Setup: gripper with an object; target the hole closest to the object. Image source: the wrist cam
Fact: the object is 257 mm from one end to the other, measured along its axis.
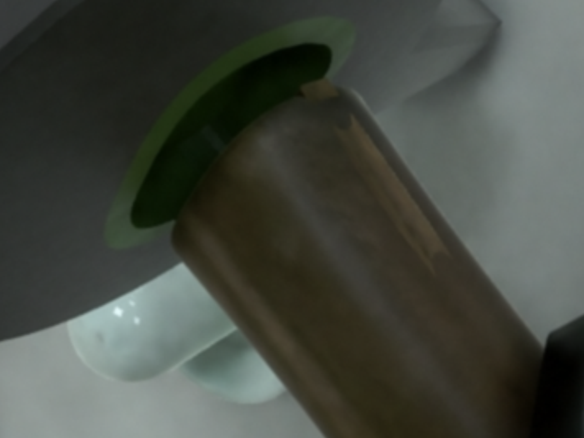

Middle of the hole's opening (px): (233, 141)
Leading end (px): (255, 160)
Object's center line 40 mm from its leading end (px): (447, 400)
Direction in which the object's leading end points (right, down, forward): [-0.63, -0.75, 0.21]
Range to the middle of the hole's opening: 8.1 cm
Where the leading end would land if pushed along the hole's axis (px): (241, 143)
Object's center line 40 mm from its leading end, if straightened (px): (451, 396)
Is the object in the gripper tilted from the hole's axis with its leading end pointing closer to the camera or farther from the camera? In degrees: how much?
0°
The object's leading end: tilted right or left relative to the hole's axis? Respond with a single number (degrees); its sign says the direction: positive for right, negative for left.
+1
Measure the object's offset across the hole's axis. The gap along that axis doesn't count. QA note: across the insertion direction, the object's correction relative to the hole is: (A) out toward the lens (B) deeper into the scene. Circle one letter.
A
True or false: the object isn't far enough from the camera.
False
